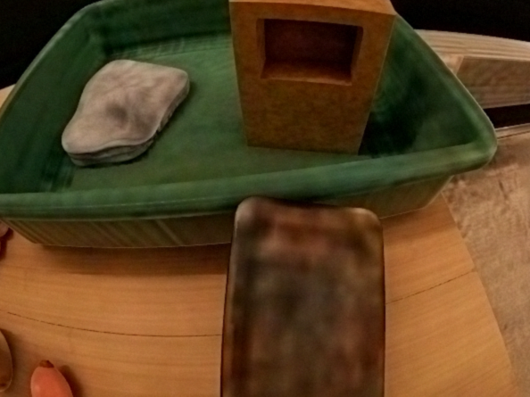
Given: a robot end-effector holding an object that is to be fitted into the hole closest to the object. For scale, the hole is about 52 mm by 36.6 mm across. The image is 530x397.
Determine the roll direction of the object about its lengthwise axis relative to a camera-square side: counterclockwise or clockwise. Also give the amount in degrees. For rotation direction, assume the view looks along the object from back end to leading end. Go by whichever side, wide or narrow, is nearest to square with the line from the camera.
13° clockwise
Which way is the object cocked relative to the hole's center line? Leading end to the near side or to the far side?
near side
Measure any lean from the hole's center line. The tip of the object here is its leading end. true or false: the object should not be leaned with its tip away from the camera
false
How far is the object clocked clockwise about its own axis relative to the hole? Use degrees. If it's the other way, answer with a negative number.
12
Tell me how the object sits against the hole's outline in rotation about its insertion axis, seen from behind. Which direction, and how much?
Clockwise, 12 degrees
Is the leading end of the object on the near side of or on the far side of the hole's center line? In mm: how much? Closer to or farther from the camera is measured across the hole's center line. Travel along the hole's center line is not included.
21.1 mm to the far side
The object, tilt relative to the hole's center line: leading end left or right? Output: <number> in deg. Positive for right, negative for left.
-2
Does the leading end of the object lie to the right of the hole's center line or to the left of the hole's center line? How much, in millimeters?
4.2 mm right
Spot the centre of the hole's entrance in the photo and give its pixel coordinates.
[307, 53]
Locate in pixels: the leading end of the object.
[302, 215]
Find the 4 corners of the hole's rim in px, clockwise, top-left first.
[255, 18], [364, 26], [352, 85], [258, 78]
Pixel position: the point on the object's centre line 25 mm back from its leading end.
[299, 281]
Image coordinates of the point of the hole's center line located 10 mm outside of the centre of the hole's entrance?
[306, 64]
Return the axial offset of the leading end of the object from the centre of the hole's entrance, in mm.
77.3
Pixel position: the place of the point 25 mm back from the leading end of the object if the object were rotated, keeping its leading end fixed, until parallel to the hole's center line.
[297, 279]
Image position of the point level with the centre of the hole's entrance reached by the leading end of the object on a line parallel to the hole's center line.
[312, 86]
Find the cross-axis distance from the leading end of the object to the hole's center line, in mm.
21.5
